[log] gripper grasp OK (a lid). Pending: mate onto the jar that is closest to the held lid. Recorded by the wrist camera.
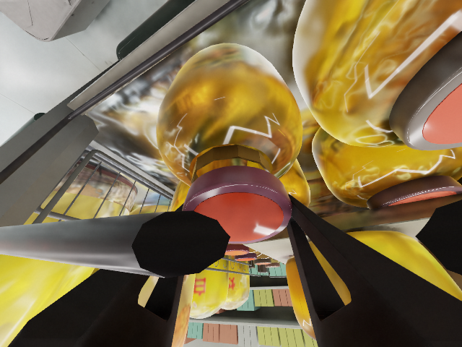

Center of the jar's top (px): [231, 184]
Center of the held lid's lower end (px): [236, 203]
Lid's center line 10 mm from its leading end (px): [237, 215]
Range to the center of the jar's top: 11.4 cm
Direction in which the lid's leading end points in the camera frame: [0.00, -0.66, 0.75]
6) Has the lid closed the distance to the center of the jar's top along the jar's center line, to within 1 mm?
No
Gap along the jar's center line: 15.2 mm
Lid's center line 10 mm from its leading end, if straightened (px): [237, 216]
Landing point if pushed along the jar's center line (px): [235, 186]
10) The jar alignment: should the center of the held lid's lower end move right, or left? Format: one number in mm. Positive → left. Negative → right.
3.0
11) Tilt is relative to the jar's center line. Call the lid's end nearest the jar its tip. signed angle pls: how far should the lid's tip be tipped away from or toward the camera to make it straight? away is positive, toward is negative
-11°
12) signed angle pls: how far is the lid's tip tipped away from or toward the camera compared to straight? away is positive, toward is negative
+11°
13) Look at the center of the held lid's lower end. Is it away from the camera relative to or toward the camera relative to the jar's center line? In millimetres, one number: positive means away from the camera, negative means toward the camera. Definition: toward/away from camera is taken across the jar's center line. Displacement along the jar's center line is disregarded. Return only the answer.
3.3
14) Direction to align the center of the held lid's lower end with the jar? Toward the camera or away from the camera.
Toward
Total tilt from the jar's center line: 11°
